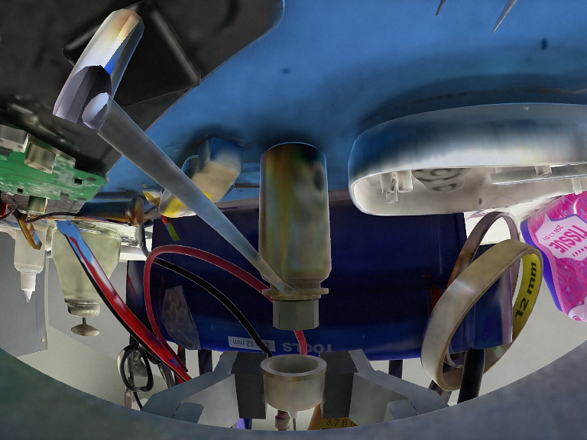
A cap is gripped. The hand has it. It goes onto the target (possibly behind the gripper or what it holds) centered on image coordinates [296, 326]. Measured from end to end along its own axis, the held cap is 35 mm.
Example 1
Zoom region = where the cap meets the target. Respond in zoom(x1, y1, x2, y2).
zoom(180, 240, 380, 440)
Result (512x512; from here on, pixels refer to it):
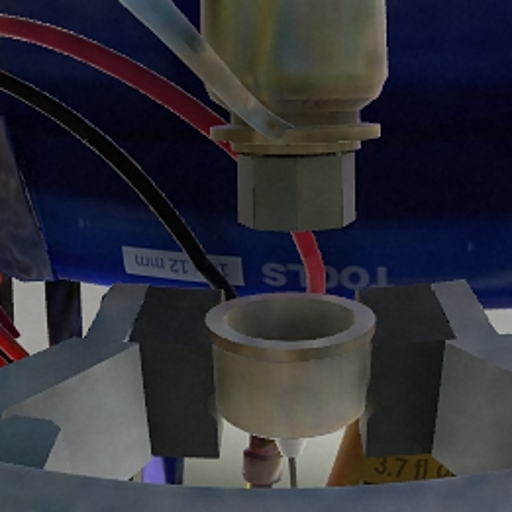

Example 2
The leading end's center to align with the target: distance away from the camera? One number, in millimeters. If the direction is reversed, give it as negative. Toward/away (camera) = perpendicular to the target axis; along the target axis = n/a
3.0

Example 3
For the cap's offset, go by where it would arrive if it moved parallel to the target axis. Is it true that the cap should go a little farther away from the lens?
Yes

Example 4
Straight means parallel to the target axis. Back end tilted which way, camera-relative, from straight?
Away from the camera.

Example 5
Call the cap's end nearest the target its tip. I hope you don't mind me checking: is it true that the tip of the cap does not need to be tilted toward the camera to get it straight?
Yes
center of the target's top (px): [297, 221]
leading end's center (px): [290, 317]
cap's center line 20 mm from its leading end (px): [291, 457]
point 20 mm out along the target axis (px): [299, 373]
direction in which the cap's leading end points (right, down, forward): [0.00, -0.98, 0.19]
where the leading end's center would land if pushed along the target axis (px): [288, 225]
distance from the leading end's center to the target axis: 3.1 mm
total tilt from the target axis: 2°
